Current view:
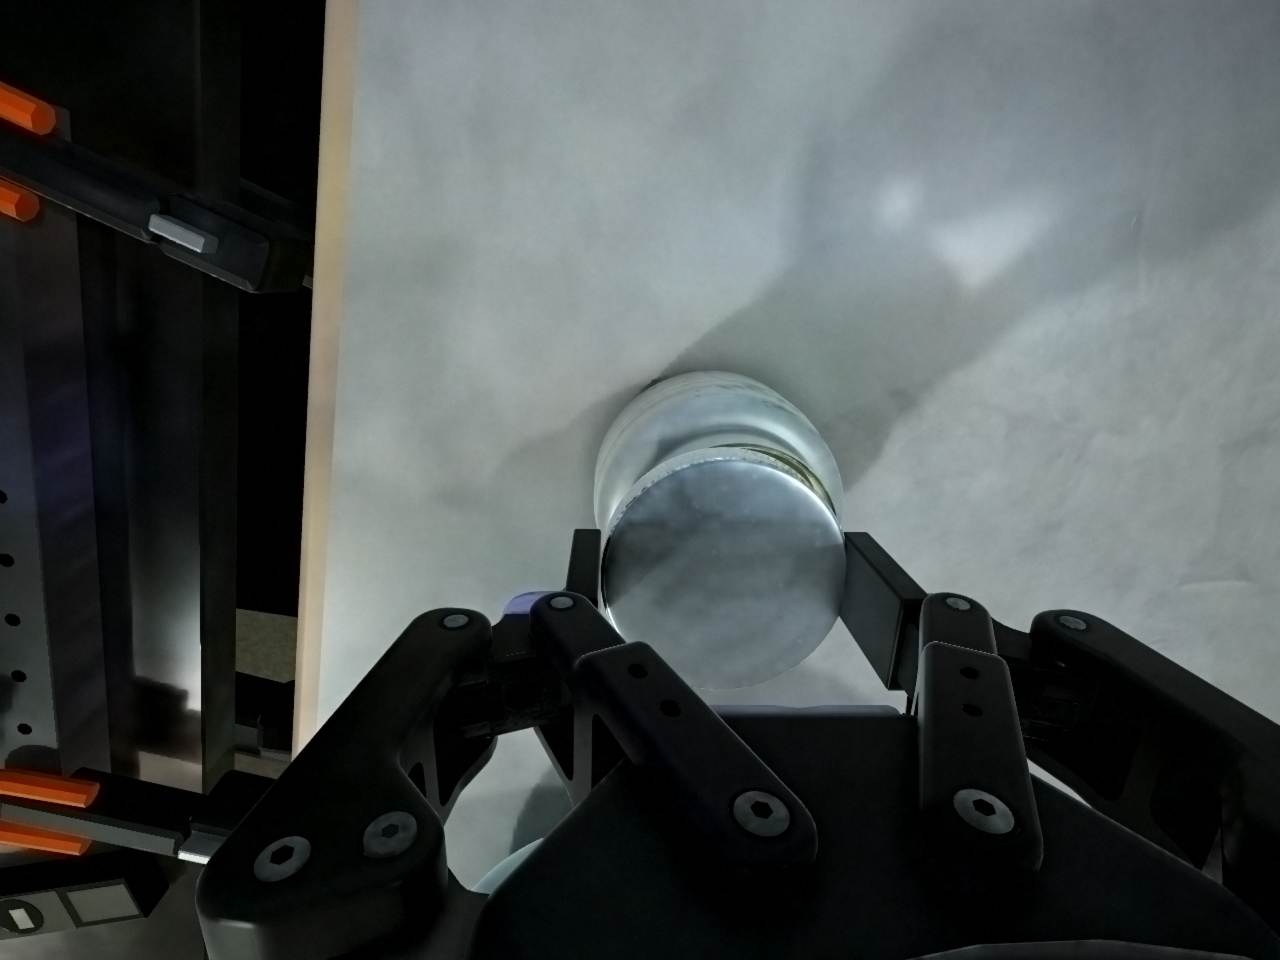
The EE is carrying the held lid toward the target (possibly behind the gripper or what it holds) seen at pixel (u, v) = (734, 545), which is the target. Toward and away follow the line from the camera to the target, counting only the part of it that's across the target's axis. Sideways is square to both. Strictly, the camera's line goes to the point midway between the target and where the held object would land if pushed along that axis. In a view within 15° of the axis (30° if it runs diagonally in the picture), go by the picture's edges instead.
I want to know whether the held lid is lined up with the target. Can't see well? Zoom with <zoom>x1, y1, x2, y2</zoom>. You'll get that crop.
<zoom>540, 360, 970, 790</zoom>
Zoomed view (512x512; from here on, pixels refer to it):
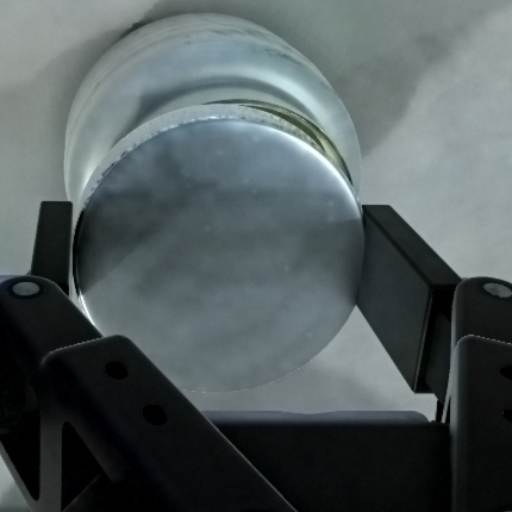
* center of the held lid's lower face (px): (212, 240)
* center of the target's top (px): (231, 221)
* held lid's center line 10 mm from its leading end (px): (219, 257)
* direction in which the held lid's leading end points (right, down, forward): [-0.02, -0.25, 0.97]
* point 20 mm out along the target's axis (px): (249, 260)
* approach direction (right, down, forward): [-0.04, -0.31, 0.95]
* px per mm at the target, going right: 4.3
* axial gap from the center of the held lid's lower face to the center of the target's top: 5.1 mm
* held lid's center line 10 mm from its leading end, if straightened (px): (220, 260)
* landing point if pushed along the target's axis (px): (209, 230)
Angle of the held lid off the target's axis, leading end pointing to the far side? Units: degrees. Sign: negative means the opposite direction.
4
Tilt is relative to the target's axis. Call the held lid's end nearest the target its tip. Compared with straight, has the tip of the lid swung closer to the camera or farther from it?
farther
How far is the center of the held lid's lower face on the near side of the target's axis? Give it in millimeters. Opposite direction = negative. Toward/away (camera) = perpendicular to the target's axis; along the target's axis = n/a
-0.2
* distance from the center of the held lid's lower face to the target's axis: 5.7 mm
